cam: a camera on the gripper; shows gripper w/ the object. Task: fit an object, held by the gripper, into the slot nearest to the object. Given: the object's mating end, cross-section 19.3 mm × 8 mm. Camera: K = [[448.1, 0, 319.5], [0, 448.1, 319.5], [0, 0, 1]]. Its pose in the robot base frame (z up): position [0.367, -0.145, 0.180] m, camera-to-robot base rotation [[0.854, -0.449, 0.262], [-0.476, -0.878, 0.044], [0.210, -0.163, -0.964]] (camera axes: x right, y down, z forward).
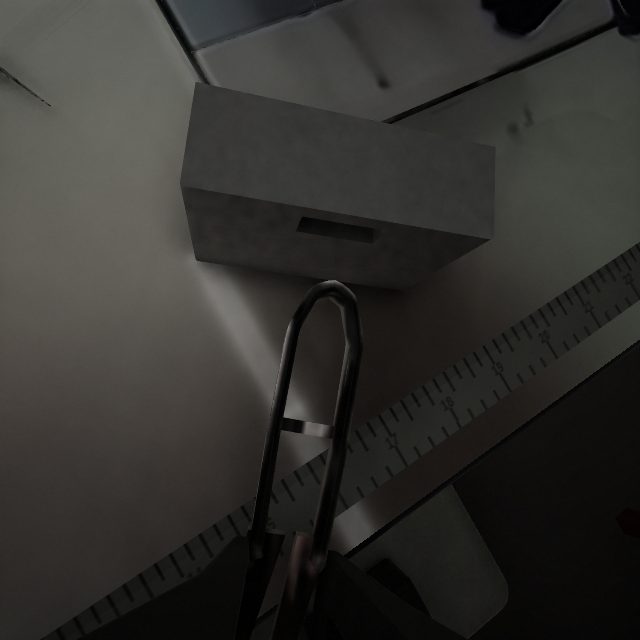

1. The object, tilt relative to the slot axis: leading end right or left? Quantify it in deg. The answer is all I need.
6.3° right

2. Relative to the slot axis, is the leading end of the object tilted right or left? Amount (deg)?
6.3° right

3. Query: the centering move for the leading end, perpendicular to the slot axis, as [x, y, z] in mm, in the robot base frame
[-0.3, 0.2, 2.9]
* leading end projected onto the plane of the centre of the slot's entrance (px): [338, 235]
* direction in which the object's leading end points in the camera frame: [0.20, -0.96, 0.21]

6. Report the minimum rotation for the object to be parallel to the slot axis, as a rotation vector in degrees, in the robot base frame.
[0, 0, 7]

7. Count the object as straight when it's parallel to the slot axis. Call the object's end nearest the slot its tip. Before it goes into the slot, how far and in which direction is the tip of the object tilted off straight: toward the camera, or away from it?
1.7° away from the camera

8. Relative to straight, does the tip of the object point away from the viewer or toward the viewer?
away

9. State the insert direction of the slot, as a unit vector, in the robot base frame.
[0.56, 0.83, 0.00]
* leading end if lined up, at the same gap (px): [335, 281]
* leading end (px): [333, 284]

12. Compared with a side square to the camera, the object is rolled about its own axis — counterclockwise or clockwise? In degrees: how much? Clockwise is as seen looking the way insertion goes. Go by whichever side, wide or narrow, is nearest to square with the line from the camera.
6.4° clockwise
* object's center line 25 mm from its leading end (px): [314, 378]

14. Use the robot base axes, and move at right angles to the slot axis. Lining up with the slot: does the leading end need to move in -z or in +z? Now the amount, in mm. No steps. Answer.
2.9 mm +z
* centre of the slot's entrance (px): [339, 230]

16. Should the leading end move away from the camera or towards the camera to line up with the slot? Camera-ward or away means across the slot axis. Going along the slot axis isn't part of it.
towards

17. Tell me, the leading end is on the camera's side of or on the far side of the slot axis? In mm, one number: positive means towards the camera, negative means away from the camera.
-3.0

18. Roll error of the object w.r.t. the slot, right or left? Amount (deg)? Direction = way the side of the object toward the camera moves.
4.3° left

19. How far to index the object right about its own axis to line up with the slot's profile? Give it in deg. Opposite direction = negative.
4.3
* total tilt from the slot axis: 6.5°
